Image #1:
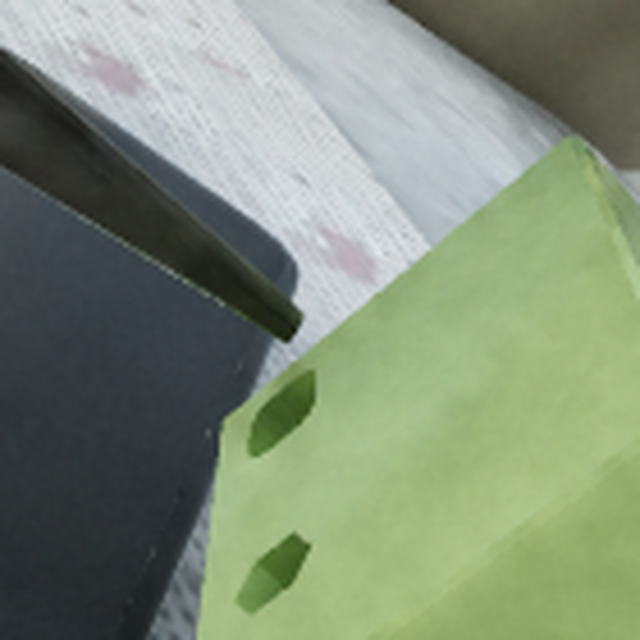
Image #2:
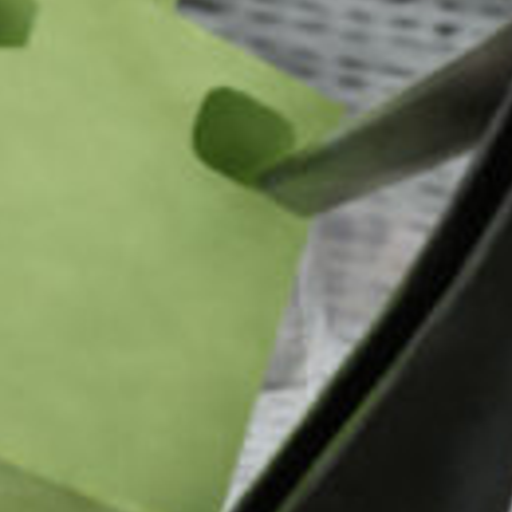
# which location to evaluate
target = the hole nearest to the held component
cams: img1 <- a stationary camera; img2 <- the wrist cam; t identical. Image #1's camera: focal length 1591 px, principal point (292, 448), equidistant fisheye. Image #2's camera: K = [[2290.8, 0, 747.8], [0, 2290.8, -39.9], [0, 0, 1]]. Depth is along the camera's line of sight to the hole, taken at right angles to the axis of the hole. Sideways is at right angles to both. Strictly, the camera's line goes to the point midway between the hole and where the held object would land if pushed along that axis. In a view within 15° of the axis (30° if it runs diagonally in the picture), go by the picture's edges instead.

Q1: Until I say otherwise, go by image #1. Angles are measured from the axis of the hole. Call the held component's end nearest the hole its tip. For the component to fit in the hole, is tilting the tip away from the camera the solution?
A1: Yes

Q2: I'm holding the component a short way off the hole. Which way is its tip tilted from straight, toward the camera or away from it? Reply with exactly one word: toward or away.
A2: toward

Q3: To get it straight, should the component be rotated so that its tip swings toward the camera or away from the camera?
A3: Away from the camera

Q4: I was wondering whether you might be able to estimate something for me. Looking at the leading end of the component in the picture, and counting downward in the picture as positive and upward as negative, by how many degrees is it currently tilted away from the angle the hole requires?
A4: -7°

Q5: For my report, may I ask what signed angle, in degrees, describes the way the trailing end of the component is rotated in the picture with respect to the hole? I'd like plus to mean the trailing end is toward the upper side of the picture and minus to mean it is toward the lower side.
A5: -7°

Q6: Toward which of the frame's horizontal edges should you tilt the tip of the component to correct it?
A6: Toward the bottom edge

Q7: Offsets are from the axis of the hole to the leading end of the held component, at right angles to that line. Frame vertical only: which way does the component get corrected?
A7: Toward the bottom
